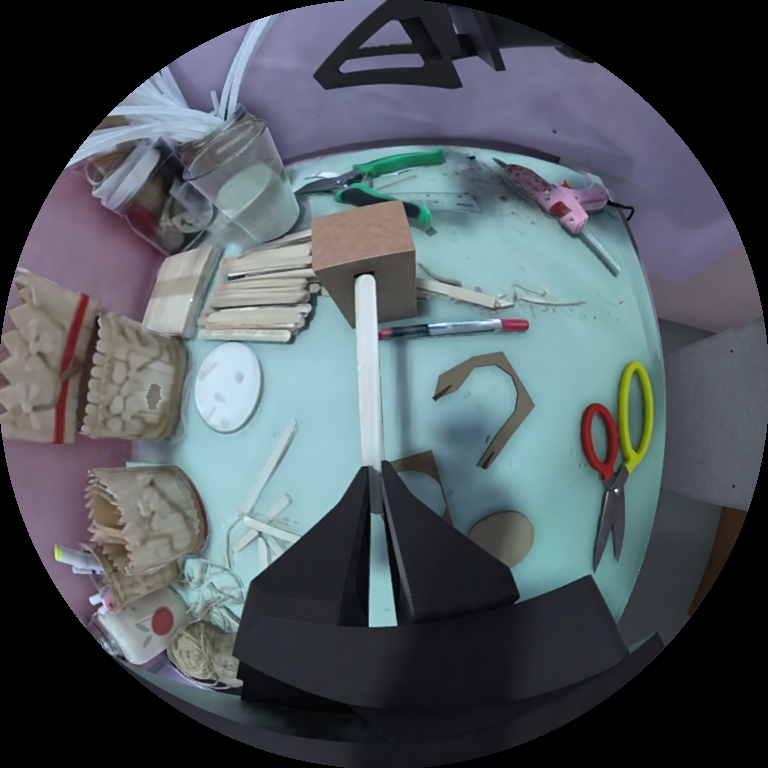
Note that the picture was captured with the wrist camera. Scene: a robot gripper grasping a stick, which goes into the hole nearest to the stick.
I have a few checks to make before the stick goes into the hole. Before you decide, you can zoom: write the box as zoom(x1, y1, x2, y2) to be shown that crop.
zoom(300, 240, 430, 370)
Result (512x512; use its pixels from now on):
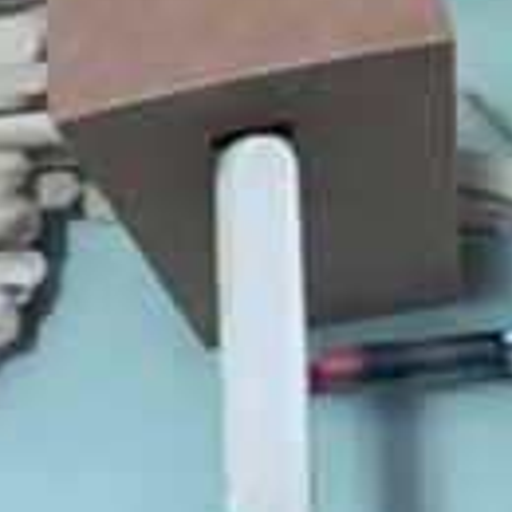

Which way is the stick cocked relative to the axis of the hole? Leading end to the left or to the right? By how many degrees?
5° right

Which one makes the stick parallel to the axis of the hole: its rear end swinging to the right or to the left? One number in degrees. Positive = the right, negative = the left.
+5

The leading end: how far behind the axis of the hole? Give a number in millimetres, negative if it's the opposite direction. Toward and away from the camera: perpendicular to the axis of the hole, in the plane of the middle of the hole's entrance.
-7.8

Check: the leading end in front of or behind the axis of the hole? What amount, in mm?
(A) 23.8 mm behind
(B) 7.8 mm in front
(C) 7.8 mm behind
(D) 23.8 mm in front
B

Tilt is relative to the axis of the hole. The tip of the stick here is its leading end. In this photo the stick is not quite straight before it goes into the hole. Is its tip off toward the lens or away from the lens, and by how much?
Toward the lens, 2°

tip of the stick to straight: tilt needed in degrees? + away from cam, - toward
+2°

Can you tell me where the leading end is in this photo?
(255, 139)

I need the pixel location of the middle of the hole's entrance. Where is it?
(250, 135)

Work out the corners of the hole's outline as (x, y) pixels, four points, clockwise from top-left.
(204, 138), (291, 120), (295, 134), (210, 151)

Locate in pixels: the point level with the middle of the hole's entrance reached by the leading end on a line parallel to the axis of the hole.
(250, 103)
